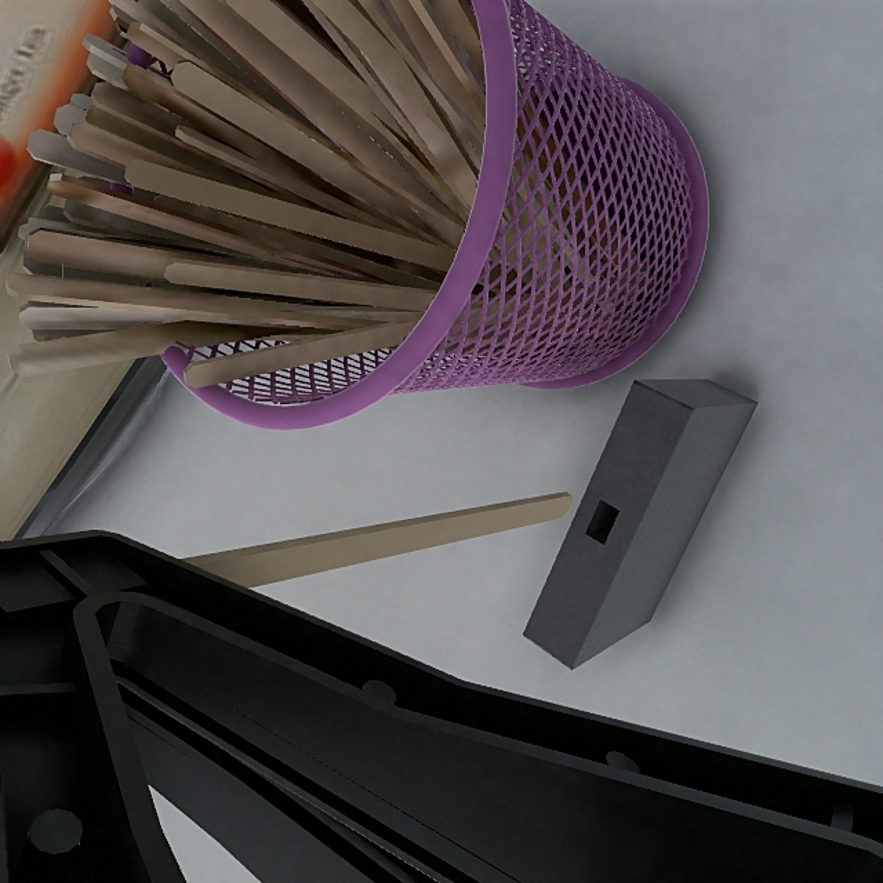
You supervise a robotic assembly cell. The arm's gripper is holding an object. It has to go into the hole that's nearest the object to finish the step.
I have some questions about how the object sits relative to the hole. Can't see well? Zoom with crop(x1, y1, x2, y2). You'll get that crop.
crop(450, 340, 750, 640)
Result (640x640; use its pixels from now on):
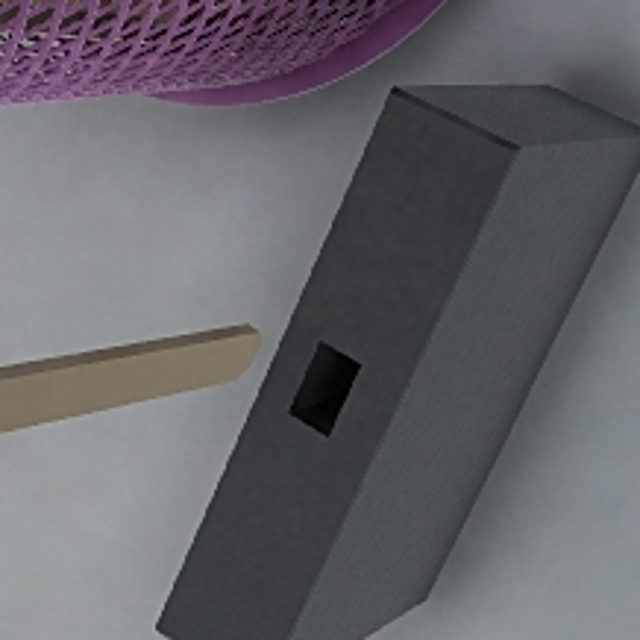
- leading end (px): [250, 350]
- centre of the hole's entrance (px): [324, 389]
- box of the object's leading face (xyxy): [231, 322, 269, 378]
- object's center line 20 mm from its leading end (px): [117, 377]
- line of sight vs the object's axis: 29 degrees
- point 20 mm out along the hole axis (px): [224, 422]
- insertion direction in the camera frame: [0.59, -0.06, 0.81]
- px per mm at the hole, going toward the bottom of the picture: 10.6
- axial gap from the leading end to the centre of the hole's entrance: 24.4 mm
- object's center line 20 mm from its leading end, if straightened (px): [123, 384]
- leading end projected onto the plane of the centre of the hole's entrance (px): [371, 317]
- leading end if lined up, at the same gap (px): [199, 430]
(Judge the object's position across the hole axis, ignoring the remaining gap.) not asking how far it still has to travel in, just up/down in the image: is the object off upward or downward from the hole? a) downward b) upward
b
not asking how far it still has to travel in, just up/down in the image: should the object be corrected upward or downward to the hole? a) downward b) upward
a
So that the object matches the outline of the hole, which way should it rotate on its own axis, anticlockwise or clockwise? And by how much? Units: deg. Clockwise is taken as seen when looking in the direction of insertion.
4 degrees anticlockwise
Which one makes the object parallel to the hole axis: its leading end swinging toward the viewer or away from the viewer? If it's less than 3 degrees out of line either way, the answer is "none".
none
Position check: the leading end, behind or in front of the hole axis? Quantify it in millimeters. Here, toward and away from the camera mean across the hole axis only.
6.9 mm in front
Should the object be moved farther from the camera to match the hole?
Yes
